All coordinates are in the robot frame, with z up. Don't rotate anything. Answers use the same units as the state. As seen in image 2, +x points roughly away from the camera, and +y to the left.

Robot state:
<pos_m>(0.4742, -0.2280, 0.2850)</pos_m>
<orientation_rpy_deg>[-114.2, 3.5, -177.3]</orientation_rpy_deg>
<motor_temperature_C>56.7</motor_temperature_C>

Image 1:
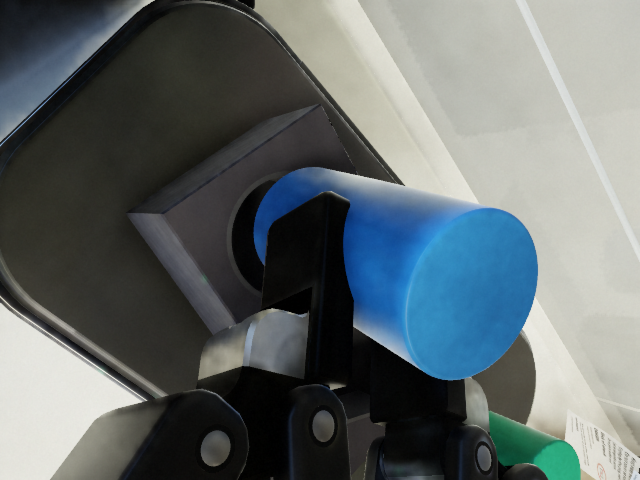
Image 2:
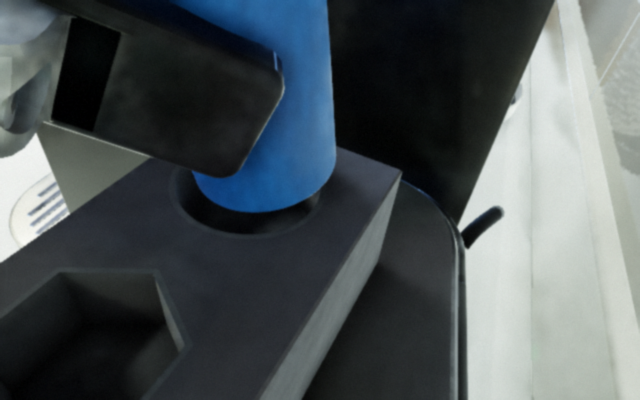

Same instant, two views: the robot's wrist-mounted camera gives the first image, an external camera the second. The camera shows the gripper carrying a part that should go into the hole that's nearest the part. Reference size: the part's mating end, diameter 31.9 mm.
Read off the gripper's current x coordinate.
0.4742
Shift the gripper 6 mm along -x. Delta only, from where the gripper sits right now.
(-0.0060, 0.0000, 0.0000)
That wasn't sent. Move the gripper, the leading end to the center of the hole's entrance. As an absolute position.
(0.4747, -0.2242, 0.2786)
